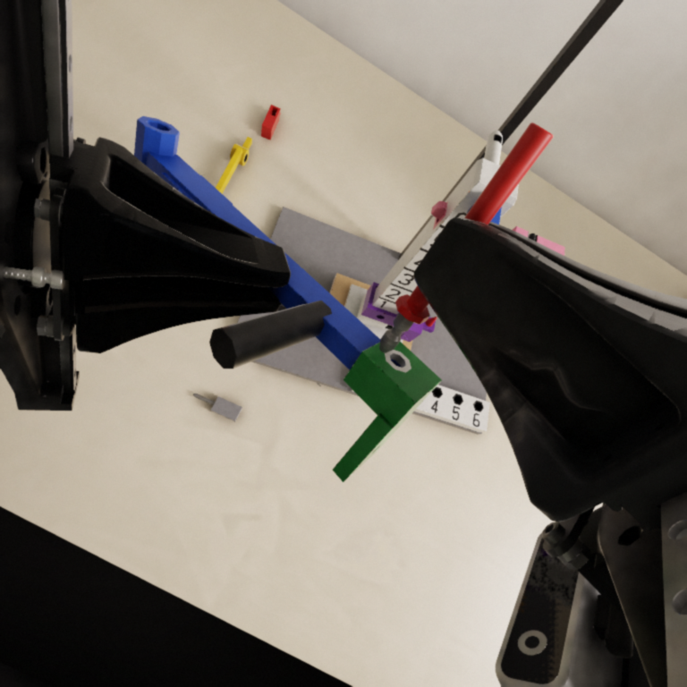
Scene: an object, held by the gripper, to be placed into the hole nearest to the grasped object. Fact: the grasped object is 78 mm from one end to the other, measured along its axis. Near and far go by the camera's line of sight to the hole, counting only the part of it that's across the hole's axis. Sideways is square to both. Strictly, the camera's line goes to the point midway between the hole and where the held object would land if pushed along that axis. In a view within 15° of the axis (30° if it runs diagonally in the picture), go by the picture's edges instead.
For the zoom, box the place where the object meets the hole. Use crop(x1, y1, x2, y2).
crop(340, 270, 460, 390)
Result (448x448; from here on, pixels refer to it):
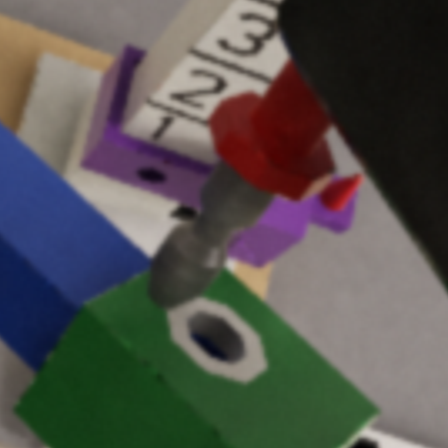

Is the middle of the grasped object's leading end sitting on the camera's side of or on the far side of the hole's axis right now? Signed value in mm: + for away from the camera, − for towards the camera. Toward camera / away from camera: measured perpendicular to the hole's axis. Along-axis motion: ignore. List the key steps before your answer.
Leading end at x=160, y=299, hole at x=216, y=337
Gap along the axis ≈ 3.0 mm
Pushed straight in, it lands at x=145, y=320
Its miss has a component of 27.9 px towards the camera
Scale that way ≈ 5.66 px/mm
Offset = 27.9 / 5.66 = 4.9 mm
So: -4.9

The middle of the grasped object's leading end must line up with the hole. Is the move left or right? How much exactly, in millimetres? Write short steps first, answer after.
Leading end at x=160, y=299, hole at x=216, y=337
Gap along the axis ≈ 3.0 mm
Pushed straight in, it lands at x=145, y=320
Its miss has a component of 66.9 px left
Scale that way ≈ 10.22 px/mm
Offset = 66.9 / 10.22 = 6.5 mm
So: Right, 6.5 mm

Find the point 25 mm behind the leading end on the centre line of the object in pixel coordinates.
x=303, y=102

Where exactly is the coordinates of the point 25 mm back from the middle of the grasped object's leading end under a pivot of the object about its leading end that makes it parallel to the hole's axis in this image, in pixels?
x=304, y=102

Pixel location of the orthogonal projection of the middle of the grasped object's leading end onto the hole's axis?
x=231, y=318

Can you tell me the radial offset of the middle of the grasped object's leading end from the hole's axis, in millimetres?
8.2 mm
